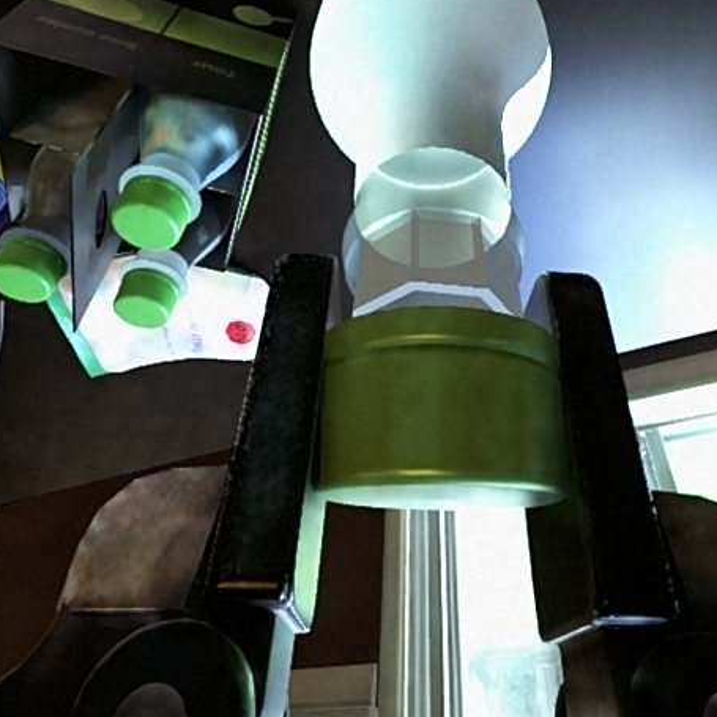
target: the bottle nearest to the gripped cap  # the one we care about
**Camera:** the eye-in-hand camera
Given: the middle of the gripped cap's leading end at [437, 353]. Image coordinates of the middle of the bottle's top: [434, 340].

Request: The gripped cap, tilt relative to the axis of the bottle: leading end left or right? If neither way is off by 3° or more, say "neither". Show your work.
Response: Leading end at [437, 353]
10 mm back along its center line: [437, 440]
If it were straight, that would be at [439, 432]
The difference has a component of 2.3 px left
At about 9.4 px/mm, that's 2.3 / 9.4 = 0.2 mm
Its back end leans asin(0.2 / 10) = 1° that way, so its leading end points right
Answer: neither
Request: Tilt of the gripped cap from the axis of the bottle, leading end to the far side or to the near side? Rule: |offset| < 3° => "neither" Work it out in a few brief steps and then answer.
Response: If it were straight, the gripped cap would be seen about 55° from end-on
It's seen about 71° from end-on
Its back end leans 71 - 55 = 16° to the far side, so its leading end points to the near side
Answer: near side
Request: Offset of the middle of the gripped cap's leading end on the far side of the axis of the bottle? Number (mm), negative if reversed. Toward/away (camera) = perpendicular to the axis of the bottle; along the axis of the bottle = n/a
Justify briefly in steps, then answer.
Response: Leading end at [437, 353], bottle at [434, 340]
Gap along the axis ≈ 3.9 mm
Pushed straight on, it lands at [436, 326]
Its miss has a component of 14.1 px to the near side
Scale that way ≈ 4.94 px/mm
Offset = 14.1 / 4.94 = 2.9 mm
Answer: -2.9
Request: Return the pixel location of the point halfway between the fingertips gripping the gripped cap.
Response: [434, 305]
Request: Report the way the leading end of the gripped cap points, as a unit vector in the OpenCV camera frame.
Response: [0.02, -0.90, 0.43]
